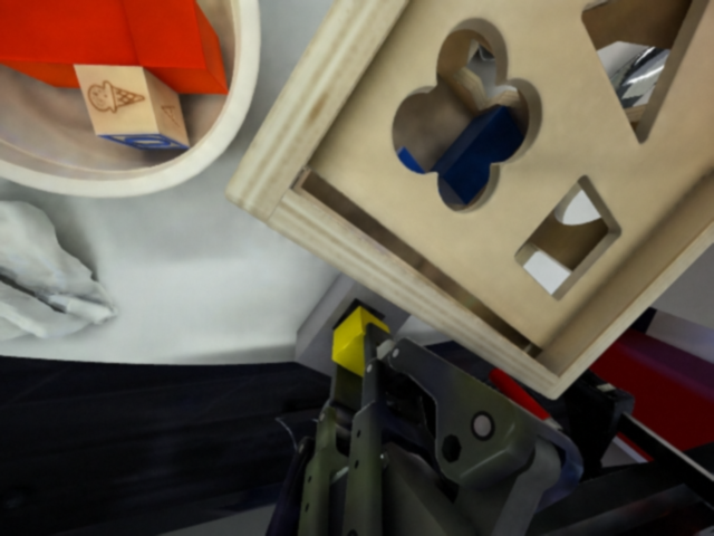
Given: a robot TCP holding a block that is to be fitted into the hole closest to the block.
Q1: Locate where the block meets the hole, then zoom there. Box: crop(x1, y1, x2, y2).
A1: crop(290, 260, 410, 380)
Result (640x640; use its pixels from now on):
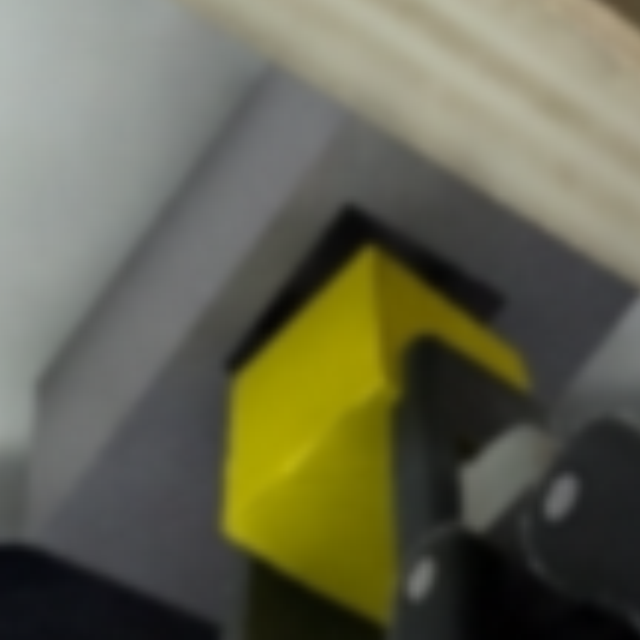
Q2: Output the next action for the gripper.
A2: Tilt the block's rear end 10 deg right, pivoting on its leading end. Turn it 4 deg counterclockwise, as seen from its rear end. Move the block 2.1 mm closer to the camera. Then slide it straight in.
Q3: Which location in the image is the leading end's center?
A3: (378, 366)
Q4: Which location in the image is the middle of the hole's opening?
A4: (367, 333)
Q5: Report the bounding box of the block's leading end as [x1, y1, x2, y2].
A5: [233, 240, 522, 481]
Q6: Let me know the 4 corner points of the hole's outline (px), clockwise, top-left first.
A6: (347, 201), (509, 298), (386, 454), (221, 368)
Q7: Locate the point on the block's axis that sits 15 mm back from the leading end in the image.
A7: (384, 436)
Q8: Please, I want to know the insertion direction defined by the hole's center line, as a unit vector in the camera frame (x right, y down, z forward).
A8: [-0.20, -0.33, 0.92]
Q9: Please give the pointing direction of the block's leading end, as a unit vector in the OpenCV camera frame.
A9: [-0.04, -0.38, 0.92]
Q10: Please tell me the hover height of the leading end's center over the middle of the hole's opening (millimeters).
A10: 5.6
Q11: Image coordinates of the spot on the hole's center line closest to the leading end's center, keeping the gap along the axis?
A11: (376, 354)
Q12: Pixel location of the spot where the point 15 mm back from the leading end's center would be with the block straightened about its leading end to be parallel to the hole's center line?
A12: (402, 430)
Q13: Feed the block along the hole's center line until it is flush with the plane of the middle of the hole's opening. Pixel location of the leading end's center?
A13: (369, 345)
